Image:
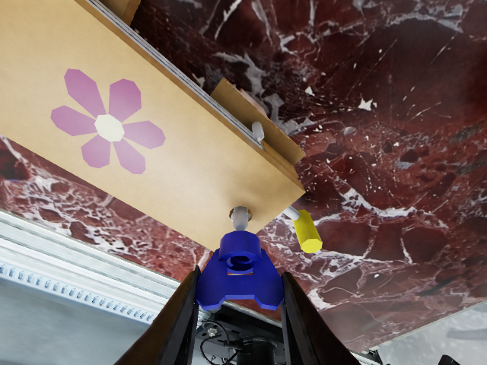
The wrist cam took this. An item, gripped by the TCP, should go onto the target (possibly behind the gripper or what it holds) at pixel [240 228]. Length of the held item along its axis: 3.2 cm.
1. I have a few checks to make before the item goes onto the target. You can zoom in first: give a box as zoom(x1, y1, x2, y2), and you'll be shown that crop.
zoom(180, 190, 280, 290)
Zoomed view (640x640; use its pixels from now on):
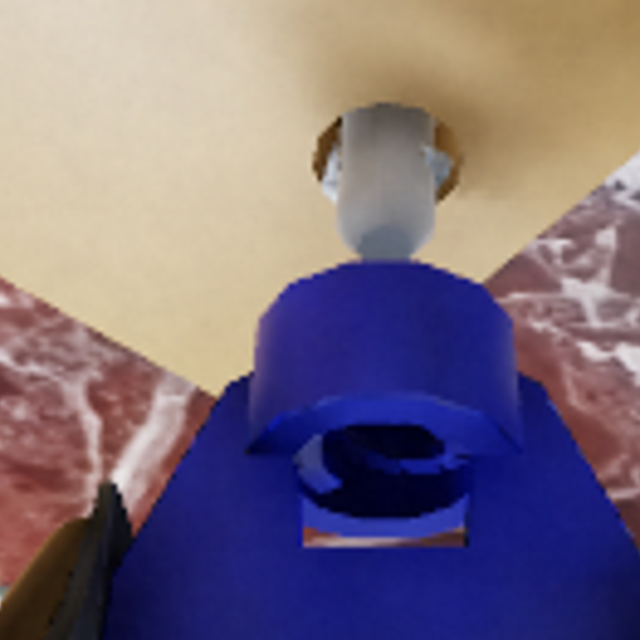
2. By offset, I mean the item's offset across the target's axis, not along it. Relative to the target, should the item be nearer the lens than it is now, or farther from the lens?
Nearer
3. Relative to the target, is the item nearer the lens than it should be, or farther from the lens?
Farther
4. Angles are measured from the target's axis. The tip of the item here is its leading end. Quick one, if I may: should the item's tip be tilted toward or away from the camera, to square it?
Away
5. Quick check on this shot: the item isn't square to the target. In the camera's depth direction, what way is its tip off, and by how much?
Toward the camera, 9°
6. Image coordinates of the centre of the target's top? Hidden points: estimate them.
[385, 246]
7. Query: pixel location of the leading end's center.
[384, 334]
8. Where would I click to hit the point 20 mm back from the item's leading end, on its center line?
[383, 575]
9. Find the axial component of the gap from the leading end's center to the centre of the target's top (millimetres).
8.6 mm
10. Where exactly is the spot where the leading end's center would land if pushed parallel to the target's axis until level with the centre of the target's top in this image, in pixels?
[386, 261]
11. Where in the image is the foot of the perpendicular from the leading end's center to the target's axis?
[384, 319]
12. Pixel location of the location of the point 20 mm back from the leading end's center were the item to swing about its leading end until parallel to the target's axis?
[381, 551]
